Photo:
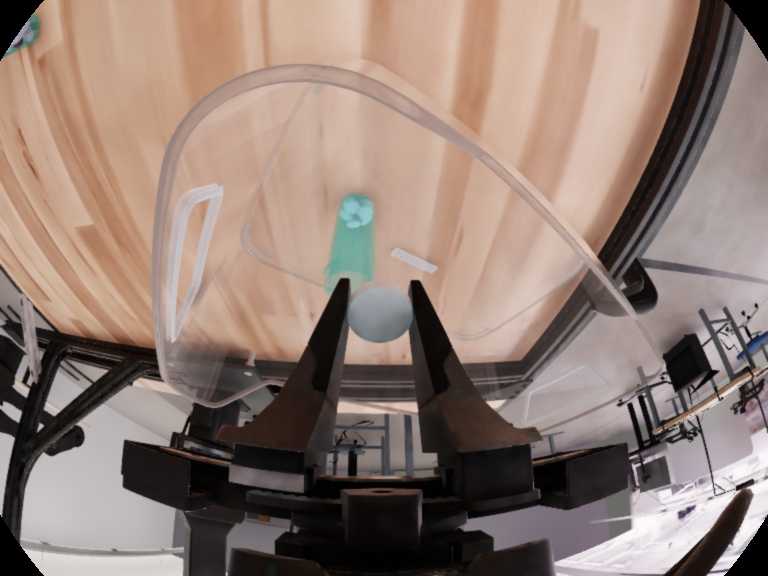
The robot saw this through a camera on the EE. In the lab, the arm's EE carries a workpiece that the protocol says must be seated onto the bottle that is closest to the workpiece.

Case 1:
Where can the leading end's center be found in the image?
(379, 308)
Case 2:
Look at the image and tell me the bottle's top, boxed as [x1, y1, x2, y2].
[324, 270, 376, 304]
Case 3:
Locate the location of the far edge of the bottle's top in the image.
(350, 304)
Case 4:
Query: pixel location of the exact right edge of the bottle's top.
(376, 289)
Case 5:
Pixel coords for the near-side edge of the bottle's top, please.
(349, 270)
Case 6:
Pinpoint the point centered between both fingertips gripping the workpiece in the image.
(379, 285)
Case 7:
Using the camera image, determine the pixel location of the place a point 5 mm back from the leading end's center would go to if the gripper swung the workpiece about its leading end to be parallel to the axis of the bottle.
(379, 318)
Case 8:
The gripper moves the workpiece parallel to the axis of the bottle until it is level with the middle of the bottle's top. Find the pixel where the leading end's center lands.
(379, 287)
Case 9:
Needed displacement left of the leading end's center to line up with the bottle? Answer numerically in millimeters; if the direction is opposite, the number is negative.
13
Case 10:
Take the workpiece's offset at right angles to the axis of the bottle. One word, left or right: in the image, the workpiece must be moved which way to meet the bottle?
left
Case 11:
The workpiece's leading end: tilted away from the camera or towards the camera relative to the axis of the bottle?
Away
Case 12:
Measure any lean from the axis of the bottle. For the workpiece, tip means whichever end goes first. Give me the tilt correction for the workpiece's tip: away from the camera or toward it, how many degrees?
Toward the camera, 23°
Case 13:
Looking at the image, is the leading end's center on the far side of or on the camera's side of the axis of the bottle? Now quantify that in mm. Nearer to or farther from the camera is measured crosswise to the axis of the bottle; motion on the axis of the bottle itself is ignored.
Camera's side, 1 mm
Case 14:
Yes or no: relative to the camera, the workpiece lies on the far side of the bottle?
No
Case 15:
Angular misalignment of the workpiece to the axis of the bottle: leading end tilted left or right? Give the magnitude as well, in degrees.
Right, 1°
